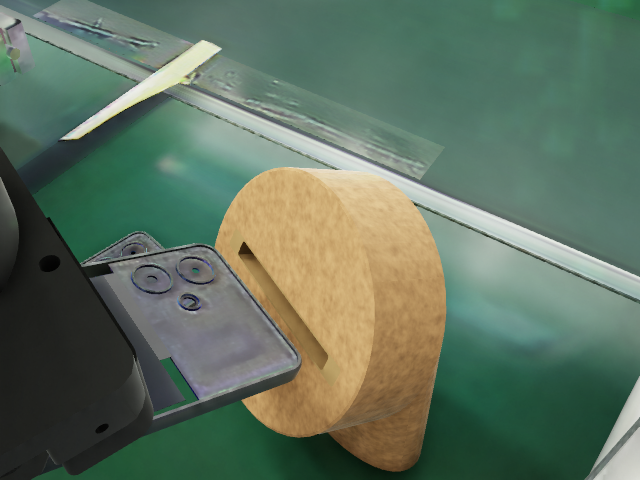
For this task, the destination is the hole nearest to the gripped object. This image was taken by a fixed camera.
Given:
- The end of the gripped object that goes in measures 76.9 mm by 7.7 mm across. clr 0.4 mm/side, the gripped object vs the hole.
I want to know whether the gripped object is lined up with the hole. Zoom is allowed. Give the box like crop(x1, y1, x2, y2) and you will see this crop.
crop(80, 90, 470, 480)
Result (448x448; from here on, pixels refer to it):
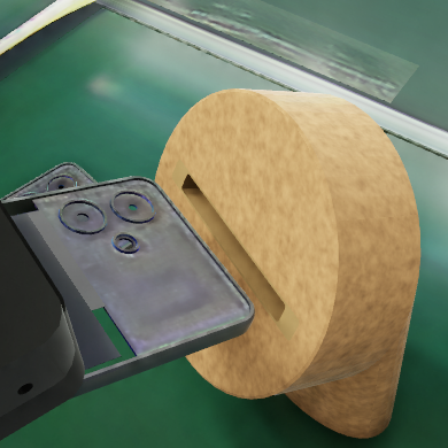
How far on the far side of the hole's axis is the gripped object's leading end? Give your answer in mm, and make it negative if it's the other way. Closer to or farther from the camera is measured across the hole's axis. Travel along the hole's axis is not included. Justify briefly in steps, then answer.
Leading end at (201, 245), hole at (229, 243)
Gap along the axis ≈ 19.6 mm
Pushed straight in, it lands at (244, 242)
Its miss has a component of 14.5 px to the near side
Scale that way ≈ 1.58 px/mm
Offset = 14.5 / 1.58 = 9.2 mm
So: -9.2
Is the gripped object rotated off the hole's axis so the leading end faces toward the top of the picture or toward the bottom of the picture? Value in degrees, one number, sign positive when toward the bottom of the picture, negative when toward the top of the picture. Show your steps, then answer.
Leading end at (201, 245)
50 mm back along its center line: (79, 280)
If it were straight, that would be at (76, 257)
The difference has a component of 23.7 px toward the bottom of the picture
At about 3.08 px/mm, that's 23.7 / 3.08 = 7.7 mm
Its rear end leans asin(7.7 / 50) = 9° that way, so its leading end points toward the top of the picture
So: -9
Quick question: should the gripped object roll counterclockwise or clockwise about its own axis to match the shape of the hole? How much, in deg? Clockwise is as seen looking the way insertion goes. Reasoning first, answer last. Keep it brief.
Across its leading end, its midline runs from (153, 184) to (256, 314)
Matched to the hole, that would run from (152, 187) to (257, 311)
So it's rolled about 3° clockwise
So: 3° counterclockwise
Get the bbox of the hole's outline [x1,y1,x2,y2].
[181, 172, 286, 323]
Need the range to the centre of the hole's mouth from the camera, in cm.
33.1 cm
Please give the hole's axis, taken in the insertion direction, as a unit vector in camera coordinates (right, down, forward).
[0.76, -0.02, 0.64]
